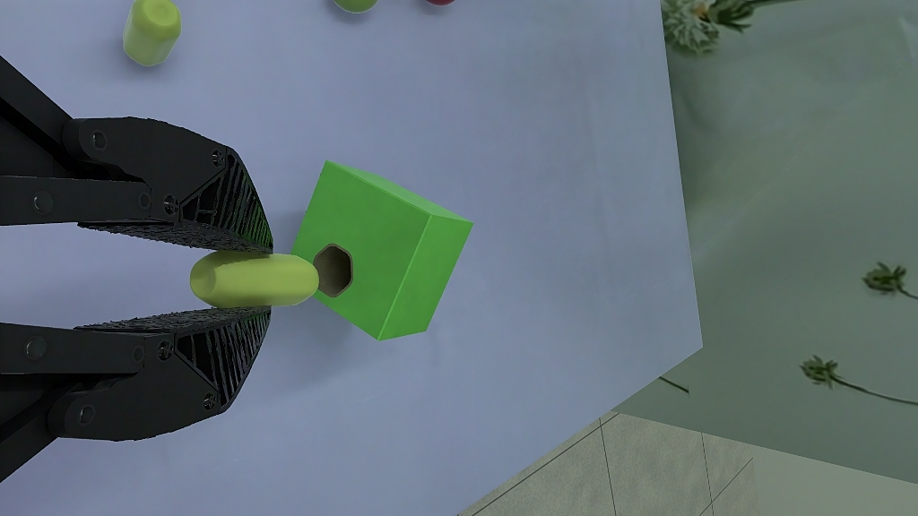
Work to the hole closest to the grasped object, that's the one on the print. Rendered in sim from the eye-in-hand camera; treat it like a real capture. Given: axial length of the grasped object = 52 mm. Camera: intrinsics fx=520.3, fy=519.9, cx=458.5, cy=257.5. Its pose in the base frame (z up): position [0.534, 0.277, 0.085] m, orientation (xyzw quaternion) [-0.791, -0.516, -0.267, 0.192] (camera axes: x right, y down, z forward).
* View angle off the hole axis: 40.0 degrees
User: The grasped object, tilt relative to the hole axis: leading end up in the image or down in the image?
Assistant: Down
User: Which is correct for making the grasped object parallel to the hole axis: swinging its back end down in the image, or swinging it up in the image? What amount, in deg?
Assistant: 1.5 degrees down
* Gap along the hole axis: 25.3 mm
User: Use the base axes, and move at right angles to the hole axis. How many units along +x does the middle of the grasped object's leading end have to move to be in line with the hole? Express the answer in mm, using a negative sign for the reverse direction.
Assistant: -5.3
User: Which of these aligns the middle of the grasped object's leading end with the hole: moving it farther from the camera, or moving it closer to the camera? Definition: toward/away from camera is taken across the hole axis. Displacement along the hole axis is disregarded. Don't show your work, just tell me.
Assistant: Farther
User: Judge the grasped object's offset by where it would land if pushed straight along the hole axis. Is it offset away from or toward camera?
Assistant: Toward
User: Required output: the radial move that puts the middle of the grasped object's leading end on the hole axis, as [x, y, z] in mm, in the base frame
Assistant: [-5.3, -1.1, -6.6]
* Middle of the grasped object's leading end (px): (306, 280)
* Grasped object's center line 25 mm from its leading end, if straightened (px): (260, 281)
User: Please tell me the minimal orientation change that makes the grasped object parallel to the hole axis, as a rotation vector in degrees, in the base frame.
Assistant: [3, -1, 1]
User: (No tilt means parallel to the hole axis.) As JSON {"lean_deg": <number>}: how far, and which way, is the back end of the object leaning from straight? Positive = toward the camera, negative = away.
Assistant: {"lean_deg": 2.8}
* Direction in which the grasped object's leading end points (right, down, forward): [0.40, 0.05, 0.92]
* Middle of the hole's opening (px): (332, 270)
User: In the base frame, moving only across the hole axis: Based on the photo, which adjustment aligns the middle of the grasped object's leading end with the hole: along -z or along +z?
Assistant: -z
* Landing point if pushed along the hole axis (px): (344, 279)
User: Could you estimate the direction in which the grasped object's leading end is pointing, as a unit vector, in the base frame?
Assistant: [0.38, 0.80, -0.47]
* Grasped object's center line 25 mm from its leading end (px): (263, 279)
